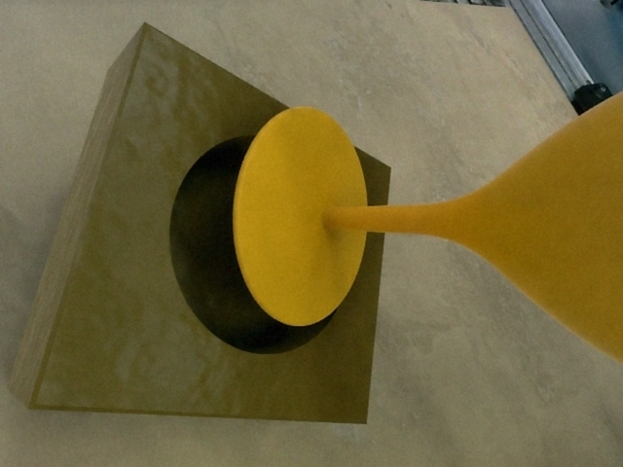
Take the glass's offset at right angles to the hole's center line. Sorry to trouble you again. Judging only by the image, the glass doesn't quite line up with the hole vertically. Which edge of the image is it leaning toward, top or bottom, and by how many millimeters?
Top, 5.9 mm
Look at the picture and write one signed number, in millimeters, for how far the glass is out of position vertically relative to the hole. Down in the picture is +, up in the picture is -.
-5.9 mm
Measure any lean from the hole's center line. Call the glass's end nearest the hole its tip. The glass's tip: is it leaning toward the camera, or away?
toward
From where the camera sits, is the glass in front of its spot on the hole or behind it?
behind
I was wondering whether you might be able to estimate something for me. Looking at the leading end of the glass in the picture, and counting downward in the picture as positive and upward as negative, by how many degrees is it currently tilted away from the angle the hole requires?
-12°
